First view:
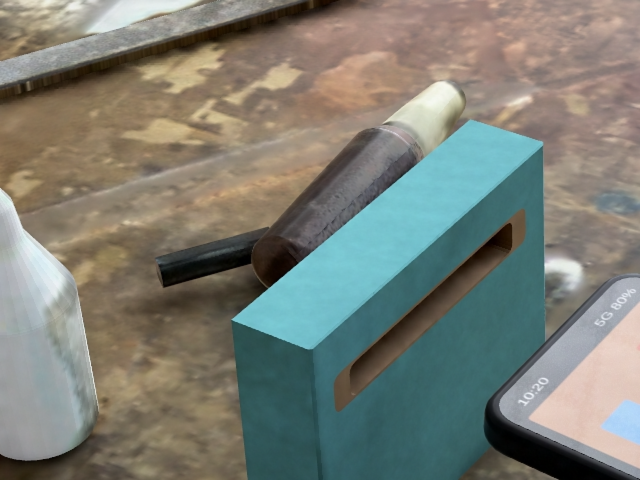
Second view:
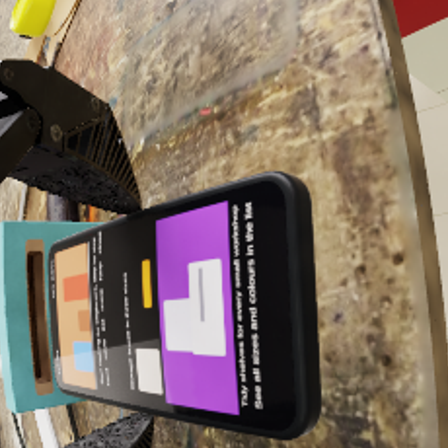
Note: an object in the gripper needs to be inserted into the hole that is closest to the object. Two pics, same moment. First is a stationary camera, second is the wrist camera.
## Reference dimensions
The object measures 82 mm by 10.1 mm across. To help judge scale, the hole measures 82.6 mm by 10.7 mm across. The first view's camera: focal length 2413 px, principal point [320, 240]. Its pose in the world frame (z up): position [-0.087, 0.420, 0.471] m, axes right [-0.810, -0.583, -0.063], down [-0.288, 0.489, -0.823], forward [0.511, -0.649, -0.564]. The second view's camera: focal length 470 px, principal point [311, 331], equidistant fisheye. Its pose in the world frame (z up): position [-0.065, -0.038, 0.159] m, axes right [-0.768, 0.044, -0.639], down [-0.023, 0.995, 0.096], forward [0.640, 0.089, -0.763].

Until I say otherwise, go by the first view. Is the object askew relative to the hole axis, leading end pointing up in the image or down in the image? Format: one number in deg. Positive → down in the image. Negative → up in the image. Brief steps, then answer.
Leading end at [547, 348]
20 mm back along its center line: [611, 375]
If it were straight, that would be at [610, 371]
The difference has a component of 3.8 px down in the image
At about 3.71 px/mm, that's 3.8 / 3.71 = 1.0 mm
Its back end leans asin(1.0 / 20) = 3° that way, so its leading end points up in the image
So: -3

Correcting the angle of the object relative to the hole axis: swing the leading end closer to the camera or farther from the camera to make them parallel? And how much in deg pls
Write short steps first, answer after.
If it were straight, the object would be seen about 65° from end-on
It's seen about 69° from end-on
Its back end leans 69 - 65 = 4° farther from the camera, so its leading end points closer to the camera
So: farther, 4°

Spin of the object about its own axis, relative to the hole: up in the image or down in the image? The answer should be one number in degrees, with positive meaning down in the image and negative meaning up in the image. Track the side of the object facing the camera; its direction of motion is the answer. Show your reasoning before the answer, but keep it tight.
Across its leading end, its midline runs from [545, 361] to [548, 334]
Matched to the hole, that would run from [546, 361] to [548, 334]
So it's rolled about 1° up in the image
So: -1
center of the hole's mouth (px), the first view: [434, 305]
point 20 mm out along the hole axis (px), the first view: [494, 327]
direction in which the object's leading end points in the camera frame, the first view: [-0.82, -0.35, 0.45]
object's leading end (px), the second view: [56, 318]
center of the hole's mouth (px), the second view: [37, 317]
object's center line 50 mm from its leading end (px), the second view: [98, 315]
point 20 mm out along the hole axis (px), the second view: [47, 317]
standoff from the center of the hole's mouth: 37.4 mm
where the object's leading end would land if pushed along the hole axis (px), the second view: [37, 318]
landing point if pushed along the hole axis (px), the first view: [433, 306]
